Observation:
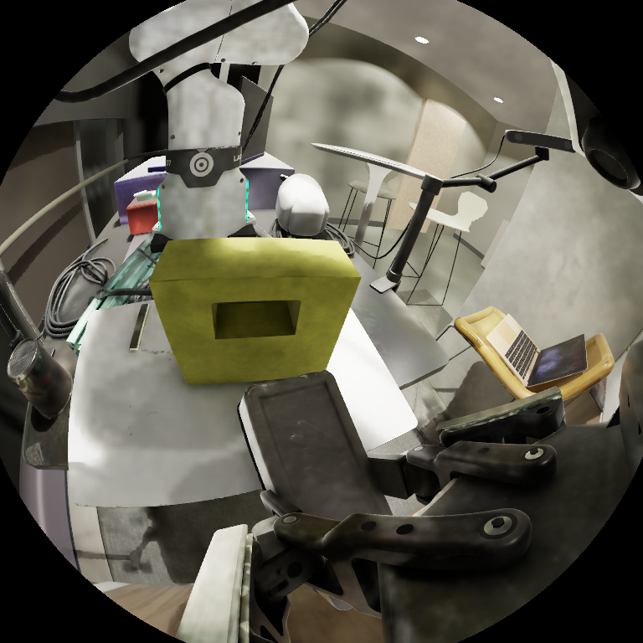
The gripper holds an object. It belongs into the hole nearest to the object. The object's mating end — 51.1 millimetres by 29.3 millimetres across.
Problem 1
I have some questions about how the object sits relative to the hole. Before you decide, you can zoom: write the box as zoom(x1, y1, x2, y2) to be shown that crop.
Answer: zoom(60, 273, 430, 643)
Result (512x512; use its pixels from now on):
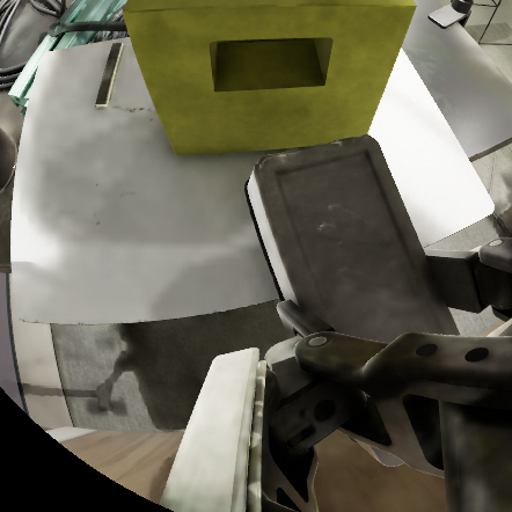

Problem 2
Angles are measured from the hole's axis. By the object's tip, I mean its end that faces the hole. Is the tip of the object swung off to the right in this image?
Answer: No.

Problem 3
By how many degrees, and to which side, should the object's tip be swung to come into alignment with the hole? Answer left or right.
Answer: 8 degrees, right

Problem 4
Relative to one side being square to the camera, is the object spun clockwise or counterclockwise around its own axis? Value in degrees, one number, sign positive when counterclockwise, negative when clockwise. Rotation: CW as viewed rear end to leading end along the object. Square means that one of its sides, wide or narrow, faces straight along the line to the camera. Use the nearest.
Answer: -20

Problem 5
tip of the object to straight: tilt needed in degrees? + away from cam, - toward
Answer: +14°

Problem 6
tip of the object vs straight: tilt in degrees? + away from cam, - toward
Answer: -14°

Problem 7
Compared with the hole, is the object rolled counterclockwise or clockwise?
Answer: clockwise

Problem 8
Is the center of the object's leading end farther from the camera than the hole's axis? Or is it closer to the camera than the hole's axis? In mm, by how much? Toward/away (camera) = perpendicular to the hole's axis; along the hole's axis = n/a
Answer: 13.9 mm farther

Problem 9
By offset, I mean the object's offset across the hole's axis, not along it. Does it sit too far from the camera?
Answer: Yes.

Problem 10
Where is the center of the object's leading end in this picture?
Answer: (305, 154)

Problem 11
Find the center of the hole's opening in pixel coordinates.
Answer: (270, 65)

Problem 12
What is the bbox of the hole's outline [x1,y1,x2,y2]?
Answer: [206, 37, 334, 92]

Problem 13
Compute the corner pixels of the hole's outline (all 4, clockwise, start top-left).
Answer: (206, 41), (334, 37), (324, 85), (214, 92)

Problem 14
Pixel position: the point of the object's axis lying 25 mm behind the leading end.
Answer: (326, 214)

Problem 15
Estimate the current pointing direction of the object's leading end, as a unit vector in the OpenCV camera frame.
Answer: [-0.36, -0.83, 0.42]

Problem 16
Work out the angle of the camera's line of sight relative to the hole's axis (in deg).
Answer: 46

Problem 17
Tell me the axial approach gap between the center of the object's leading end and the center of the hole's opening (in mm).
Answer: 37.1

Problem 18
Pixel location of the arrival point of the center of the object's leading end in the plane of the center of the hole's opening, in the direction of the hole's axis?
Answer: (292, 84)
